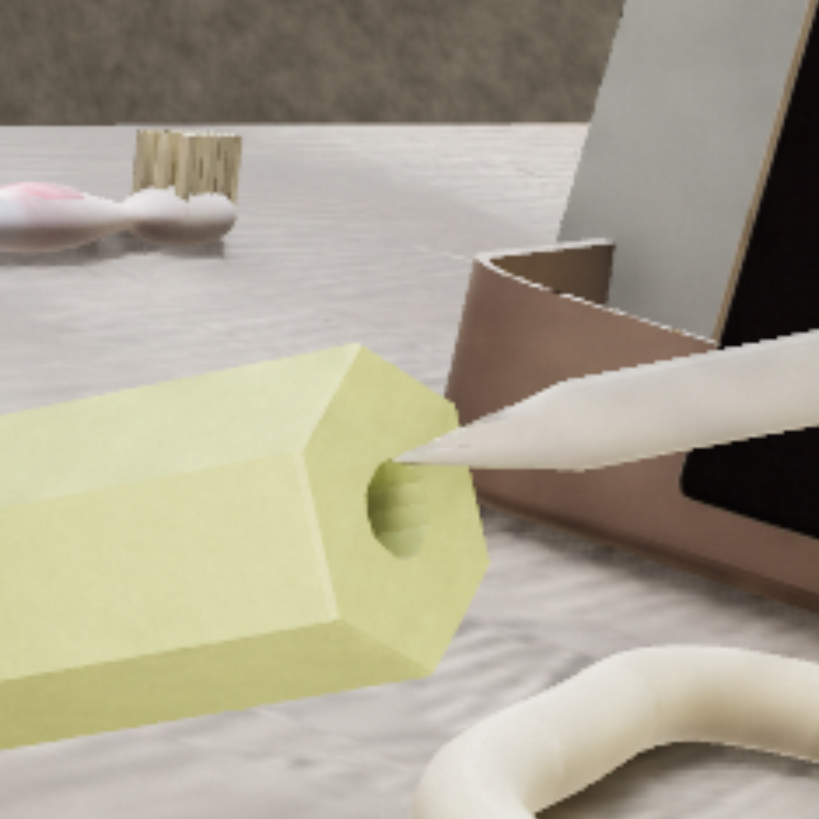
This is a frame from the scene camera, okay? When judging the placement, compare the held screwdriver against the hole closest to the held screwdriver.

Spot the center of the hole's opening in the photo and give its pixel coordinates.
[398, 508]
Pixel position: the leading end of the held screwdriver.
[414, 456]
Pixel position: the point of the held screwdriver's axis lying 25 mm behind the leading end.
[747, 390]
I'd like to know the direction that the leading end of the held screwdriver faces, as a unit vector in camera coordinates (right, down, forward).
[-0.88, 0.20, 0.43]
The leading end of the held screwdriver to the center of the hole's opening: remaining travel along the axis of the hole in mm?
1.5 mm
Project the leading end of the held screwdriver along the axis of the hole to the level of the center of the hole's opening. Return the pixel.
[395, 460]
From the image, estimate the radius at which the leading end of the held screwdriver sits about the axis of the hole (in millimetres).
3.2 mm
